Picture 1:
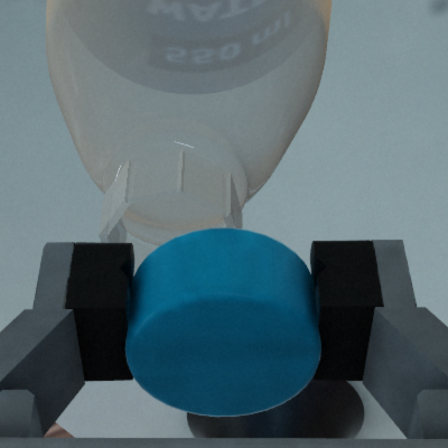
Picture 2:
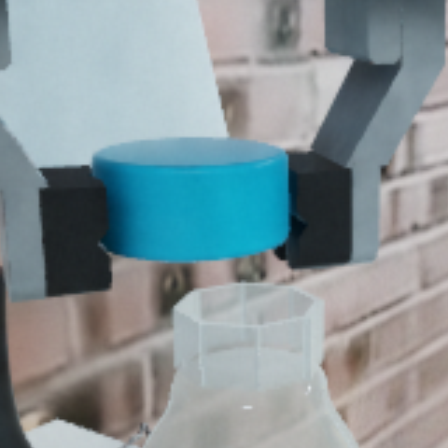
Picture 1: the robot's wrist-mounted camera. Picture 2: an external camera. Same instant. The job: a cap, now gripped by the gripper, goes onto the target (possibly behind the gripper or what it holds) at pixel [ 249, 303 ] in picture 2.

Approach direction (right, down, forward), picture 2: [-0.05, 0.96, 0.27]
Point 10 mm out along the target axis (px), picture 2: (249, 247)
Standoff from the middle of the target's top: 12 mm
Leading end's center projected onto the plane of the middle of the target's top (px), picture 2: (196, 309)
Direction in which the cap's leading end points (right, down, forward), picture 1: [0.04, -0.74, 0.67]
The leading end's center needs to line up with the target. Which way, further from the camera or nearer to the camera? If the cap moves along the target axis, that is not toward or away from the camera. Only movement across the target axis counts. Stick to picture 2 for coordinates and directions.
Further
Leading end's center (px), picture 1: (222, 292)
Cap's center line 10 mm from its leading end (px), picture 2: (192, 180)
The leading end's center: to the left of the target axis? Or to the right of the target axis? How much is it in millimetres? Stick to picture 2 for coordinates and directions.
9 mm left
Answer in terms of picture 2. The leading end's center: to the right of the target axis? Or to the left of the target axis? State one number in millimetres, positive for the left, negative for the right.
9
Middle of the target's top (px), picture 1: (171, 245)
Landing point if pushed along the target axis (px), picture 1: (223, 243)
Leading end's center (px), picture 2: (195, 239)
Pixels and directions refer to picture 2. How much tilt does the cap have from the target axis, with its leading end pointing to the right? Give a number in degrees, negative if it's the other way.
1
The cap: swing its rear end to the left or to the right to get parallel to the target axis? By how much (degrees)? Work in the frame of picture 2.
1° right
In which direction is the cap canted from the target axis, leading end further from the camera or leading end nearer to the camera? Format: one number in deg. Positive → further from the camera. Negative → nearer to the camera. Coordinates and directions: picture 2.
-1
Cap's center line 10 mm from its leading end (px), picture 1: (222, 337)
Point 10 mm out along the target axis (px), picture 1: (168, 284)
